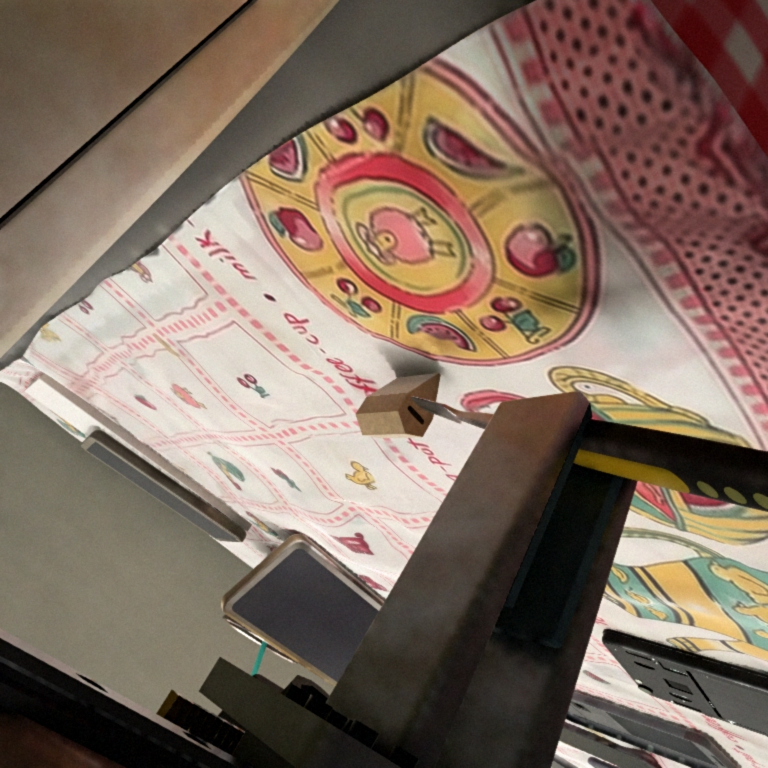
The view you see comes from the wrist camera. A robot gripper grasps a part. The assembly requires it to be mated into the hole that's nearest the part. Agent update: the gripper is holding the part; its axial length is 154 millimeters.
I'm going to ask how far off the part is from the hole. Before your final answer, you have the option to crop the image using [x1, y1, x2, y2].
[370, 330, 500, 460]
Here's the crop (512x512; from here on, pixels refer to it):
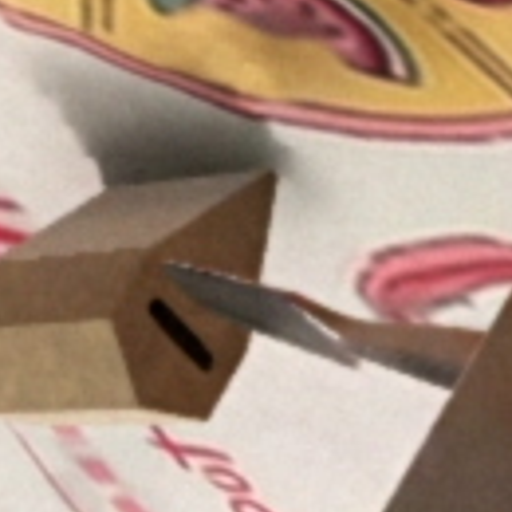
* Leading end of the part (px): (179,287)
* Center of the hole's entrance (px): (181,335)
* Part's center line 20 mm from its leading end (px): (310,314)
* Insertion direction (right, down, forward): [-0.62, 0.08, 0.78]
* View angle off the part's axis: 29°
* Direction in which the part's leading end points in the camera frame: [-0.43, -0.07, 0.90]
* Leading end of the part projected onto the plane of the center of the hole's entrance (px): (138,290)

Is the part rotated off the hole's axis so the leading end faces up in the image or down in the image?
Up

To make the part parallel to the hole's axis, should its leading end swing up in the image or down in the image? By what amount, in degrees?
8° down

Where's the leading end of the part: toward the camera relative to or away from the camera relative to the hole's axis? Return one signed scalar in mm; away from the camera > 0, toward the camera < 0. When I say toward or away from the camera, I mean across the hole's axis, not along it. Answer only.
-4.3

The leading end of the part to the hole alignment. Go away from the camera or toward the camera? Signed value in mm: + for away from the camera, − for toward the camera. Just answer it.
4.3

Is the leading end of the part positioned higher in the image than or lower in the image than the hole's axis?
Higher

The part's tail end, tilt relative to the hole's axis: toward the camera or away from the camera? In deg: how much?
13° toward
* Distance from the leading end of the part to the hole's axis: 5.7 mm
